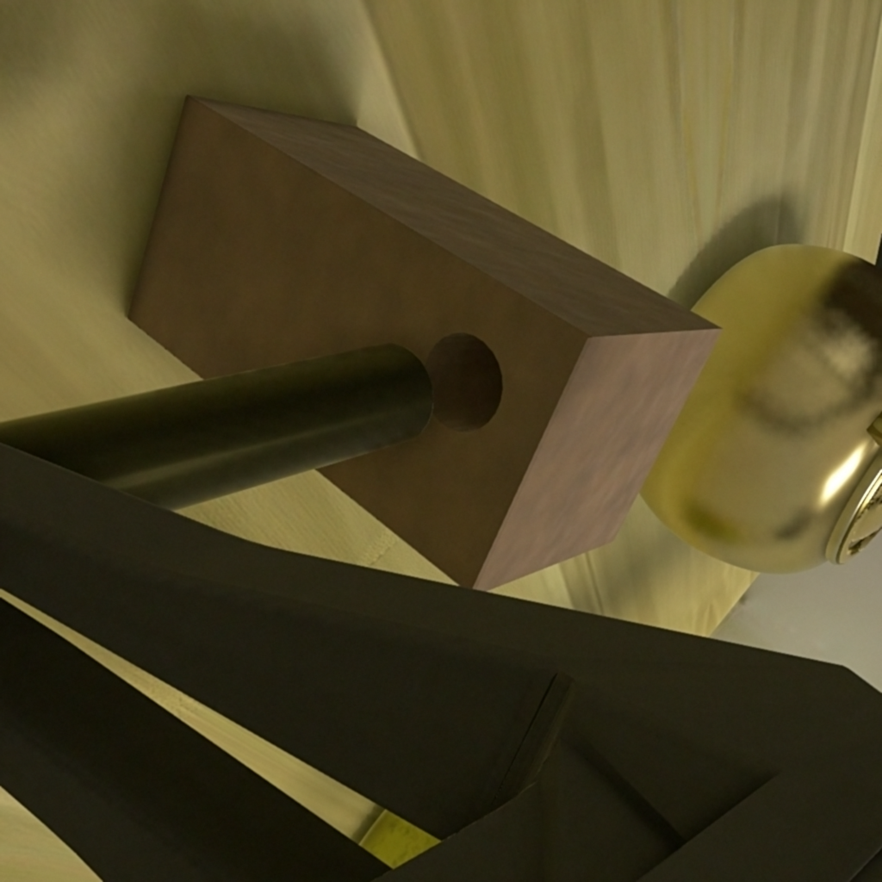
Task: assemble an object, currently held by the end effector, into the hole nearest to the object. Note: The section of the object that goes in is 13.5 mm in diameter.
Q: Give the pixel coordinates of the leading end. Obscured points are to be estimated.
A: (395, 392)
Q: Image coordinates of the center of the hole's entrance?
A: (461, 382)
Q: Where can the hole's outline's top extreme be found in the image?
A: (455, 332)
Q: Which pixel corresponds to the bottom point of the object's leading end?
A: (404, 441)
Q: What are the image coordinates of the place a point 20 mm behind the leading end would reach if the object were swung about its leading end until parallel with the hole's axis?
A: (288, 404)
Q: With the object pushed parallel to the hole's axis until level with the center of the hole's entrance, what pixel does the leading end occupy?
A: (453, 385)
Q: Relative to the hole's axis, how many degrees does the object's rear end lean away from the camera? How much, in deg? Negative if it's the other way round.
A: -1
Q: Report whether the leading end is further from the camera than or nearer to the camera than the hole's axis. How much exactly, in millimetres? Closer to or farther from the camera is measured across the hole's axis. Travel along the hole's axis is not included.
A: 1.6 mm further
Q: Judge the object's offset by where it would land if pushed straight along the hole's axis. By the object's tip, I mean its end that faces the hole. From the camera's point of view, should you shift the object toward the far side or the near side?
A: The near side
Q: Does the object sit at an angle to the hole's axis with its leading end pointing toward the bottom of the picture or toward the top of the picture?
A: up
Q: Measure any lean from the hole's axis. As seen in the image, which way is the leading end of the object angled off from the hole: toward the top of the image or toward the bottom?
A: top
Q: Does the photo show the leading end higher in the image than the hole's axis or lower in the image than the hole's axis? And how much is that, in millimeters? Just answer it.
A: 0.3 mm lower
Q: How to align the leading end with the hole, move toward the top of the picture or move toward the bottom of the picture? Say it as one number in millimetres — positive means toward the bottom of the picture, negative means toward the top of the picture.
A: -0.3
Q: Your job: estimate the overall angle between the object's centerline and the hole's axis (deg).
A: 6
